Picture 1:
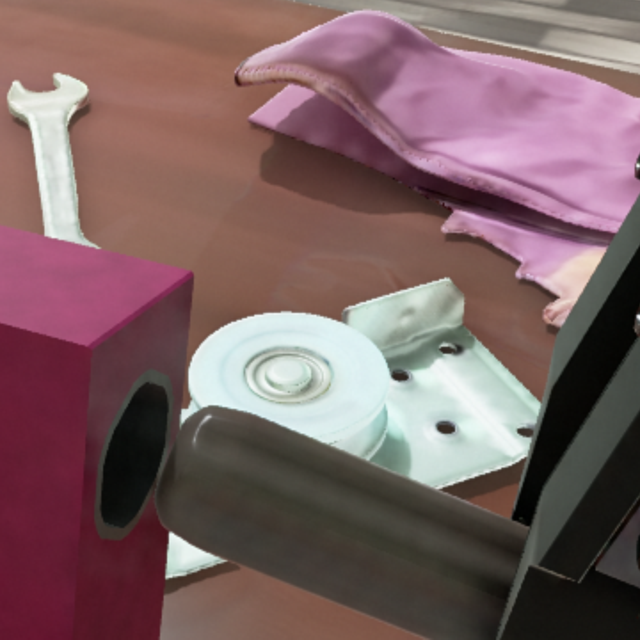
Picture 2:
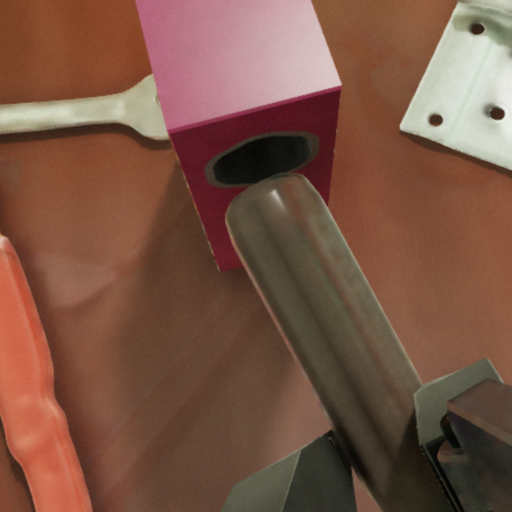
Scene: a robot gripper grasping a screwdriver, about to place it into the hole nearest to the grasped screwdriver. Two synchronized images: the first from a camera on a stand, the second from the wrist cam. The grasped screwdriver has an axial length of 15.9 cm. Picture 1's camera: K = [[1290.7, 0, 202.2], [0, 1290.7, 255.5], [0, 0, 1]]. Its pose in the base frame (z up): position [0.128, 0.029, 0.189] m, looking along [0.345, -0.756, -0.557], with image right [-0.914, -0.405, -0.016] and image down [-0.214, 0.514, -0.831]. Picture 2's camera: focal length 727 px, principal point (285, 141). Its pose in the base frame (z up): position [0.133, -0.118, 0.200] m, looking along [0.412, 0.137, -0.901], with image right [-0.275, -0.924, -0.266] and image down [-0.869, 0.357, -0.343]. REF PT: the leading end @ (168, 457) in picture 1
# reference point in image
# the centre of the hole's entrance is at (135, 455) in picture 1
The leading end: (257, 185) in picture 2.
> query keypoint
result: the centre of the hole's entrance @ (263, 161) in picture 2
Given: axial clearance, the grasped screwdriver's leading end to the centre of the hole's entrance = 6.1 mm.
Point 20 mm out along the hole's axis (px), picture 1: (266, 494)
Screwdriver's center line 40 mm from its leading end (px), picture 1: (438, 566)
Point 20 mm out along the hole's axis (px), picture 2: (289, 249)
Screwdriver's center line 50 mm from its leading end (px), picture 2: (380, 413)
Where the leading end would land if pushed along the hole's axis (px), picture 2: (249, 159)
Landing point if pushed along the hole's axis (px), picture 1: (128, 446)
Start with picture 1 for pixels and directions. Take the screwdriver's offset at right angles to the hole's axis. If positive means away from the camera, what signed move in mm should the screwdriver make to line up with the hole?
+3.7 mm
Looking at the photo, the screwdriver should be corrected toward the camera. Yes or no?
No
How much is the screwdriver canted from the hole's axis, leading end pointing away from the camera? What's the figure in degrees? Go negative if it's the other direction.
-18
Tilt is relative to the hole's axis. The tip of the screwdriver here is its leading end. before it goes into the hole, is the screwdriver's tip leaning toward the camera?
yes
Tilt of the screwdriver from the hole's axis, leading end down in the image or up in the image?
Up
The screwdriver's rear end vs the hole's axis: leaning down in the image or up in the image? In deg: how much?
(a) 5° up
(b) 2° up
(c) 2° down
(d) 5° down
d
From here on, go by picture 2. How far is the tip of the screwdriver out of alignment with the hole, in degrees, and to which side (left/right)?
12 degrees, left
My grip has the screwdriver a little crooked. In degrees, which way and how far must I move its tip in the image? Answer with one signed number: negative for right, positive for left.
-12°
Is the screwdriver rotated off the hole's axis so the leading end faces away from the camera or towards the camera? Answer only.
Towards
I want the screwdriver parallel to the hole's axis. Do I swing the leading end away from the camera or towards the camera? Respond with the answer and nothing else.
Away
